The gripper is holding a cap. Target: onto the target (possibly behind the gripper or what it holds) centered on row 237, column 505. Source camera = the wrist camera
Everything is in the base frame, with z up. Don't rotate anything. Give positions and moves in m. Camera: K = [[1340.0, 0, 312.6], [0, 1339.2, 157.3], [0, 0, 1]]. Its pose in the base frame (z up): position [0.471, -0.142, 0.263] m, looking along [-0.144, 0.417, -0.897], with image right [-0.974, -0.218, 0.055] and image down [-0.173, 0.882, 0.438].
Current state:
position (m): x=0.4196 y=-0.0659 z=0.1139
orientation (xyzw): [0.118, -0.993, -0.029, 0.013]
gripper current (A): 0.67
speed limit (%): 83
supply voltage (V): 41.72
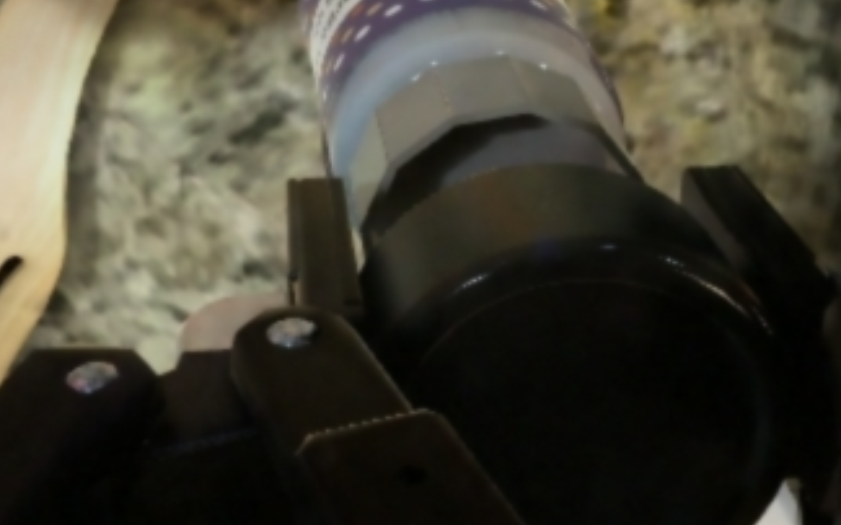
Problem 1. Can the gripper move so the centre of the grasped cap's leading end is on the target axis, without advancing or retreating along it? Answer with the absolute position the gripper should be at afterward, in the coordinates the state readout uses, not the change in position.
x=0.4173 y=-0.0635 z=0.1139
